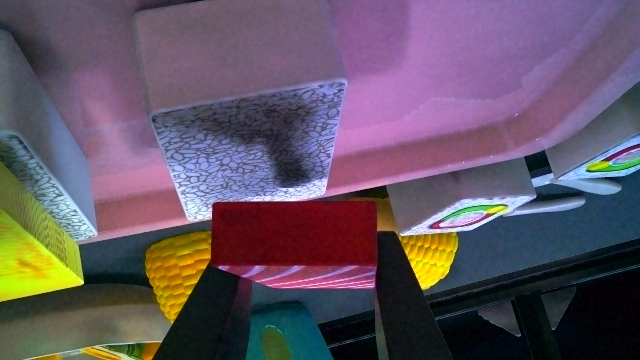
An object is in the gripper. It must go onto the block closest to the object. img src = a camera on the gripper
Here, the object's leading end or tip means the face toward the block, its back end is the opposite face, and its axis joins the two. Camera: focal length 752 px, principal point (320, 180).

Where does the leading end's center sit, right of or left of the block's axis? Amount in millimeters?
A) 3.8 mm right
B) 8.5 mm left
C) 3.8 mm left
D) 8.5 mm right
D

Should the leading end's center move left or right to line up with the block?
left

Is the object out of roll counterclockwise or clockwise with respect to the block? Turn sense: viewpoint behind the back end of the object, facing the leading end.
counterclockwise

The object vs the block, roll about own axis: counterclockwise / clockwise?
counterclockwise

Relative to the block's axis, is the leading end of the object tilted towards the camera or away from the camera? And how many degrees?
towards, 7.7°

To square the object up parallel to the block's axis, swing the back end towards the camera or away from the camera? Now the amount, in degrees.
towards, 7.7°

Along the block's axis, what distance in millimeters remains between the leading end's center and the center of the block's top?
20.6 mm

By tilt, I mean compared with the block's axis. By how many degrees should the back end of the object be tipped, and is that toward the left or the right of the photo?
13.2°, toward the right.

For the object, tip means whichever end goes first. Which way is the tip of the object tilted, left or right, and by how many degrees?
Right, 13.2 degrees

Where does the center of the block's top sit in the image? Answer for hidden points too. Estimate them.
(254, 163)

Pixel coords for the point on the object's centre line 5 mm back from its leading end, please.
(311, 255)

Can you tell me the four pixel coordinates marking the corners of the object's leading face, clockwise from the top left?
(208, 200), (377, 200), (374, 248), (272, 248)

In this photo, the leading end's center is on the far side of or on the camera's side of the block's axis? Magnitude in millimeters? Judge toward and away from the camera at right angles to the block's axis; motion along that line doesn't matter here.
camera's side, 11.5 mm

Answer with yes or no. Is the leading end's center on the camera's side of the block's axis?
yes

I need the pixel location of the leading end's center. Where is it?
(311, 230)

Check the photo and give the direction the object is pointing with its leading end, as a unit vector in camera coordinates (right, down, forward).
[0.01, -0.98, 0.18]
